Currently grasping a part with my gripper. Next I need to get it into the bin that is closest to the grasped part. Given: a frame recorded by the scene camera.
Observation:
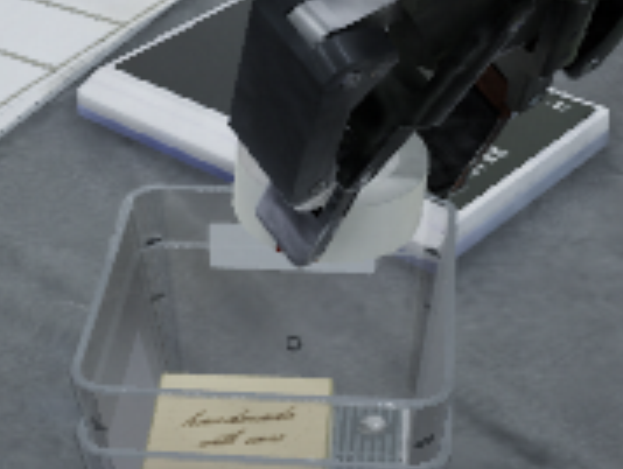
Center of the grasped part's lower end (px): [327, 206]
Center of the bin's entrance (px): [275, 284]
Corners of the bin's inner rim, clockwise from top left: [136, 187], [449, 198], [443, 401], [74, 383]
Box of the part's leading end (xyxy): [233, 153, 421, 264]
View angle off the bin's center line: 55 deg
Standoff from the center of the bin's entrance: 16.1 mm
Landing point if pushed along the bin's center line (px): [327, 253]
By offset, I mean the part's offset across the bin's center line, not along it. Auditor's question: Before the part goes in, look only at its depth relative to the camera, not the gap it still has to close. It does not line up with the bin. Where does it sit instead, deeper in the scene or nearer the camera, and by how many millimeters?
Deeper in the scene, 14.6 mm
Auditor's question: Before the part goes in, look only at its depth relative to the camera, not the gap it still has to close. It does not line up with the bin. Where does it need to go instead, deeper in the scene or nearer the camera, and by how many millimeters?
Nearer the camera, 14.6 mm
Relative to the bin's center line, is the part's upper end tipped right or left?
Right
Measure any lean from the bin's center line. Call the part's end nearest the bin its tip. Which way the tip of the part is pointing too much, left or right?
It points too much to the left.
